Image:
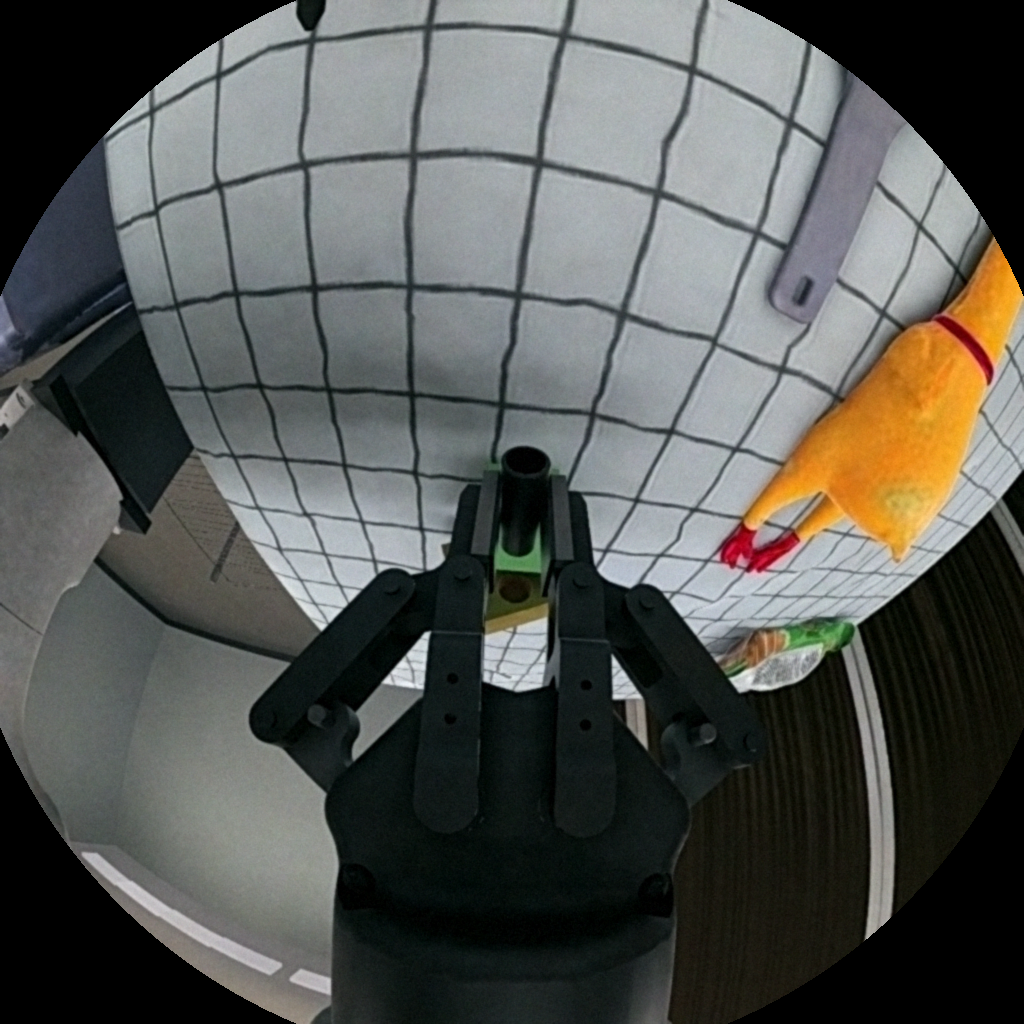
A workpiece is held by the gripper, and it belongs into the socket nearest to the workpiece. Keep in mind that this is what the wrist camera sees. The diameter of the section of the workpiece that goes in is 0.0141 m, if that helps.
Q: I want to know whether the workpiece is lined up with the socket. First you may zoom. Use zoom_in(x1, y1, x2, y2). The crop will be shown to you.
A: zoom_in(410, 450, 630, 670)
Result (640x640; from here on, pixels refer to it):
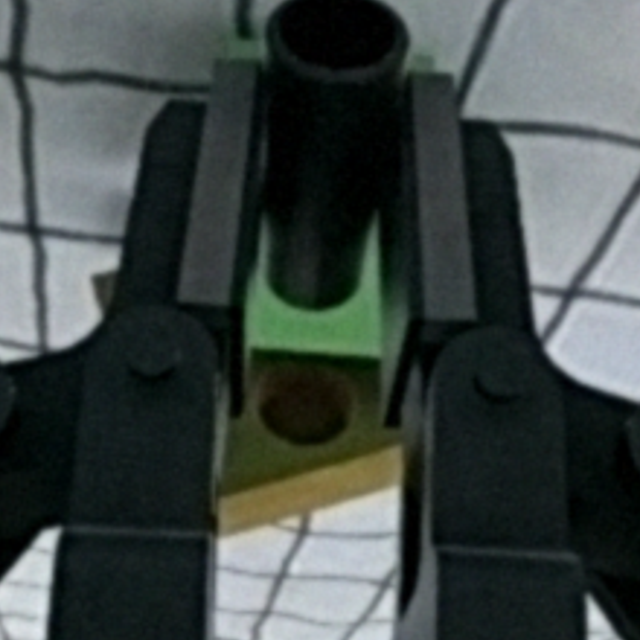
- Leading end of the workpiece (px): (312, 273)
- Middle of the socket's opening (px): (305, 401)
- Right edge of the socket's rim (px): (354, 407)
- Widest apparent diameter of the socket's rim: 98 px
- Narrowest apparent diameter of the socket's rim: 86 px
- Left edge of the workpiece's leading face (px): (263, 267)
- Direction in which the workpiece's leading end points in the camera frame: [-0.05, 0.67, 0.74]
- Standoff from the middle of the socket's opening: 45.0 mm
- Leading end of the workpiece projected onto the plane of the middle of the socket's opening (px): (294, 423)
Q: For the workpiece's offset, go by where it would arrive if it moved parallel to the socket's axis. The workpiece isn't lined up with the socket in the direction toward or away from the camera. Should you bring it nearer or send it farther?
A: Farther
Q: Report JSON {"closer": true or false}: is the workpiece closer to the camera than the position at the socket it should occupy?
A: {"closer": true}
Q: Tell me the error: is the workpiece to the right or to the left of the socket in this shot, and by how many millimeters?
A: To the left, 1.4 millimeters
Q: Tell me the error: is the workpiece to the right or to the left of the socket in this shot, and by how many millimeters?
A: To the left, 1.4 millimeters
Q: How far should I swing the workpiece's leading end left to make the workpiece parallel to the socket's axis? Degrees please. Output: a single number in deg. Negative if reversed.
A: 1
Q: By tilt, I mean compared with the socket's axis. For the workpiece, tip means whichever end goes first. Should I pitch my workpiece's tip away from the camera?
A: Yes.
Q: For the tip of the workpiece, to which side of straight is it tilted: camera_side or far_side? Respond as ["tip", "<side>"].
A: ["tip", "camera_side"]
